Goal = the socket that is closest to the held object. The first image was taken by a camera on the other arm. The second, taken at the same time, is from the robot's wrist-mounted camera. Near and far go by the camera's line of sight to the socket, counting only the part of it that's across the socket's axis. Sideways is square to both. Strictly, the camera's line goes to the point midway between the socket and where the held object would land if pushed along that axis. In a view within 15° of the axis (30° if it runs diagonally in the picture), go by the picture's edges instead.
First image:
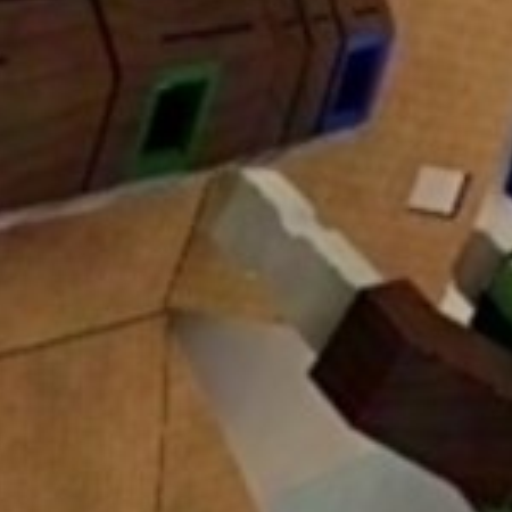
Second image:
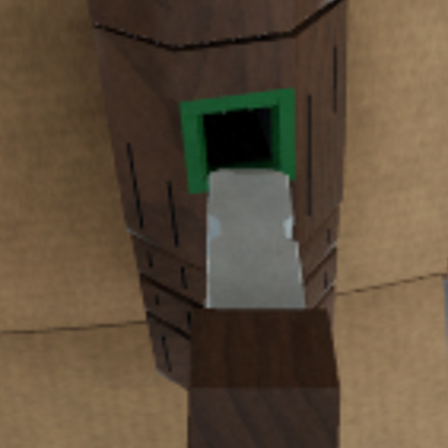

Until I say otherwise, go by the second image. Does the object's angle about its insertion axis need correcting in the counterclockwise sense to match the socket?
Yes.
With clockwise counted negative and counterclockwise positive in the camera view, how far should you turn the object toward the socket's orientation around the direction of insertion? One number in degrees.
+6°
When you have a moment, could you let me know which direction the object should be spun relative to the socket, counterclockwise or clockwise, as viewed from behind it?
Counterclockwise
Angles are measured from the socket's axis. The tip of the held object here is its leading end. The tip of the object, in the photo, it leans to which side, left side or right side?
right
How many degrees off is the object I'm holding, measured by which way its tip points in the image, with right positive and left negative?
7°
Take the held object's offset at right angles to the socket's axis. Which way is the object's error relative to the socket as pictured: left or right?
Left
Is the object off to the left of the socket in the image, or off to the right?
It's off to the left.
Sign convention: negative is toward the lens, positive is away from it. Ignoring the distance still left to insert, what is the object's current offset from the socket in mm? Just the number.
-4.5
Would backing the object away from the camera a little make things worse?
No
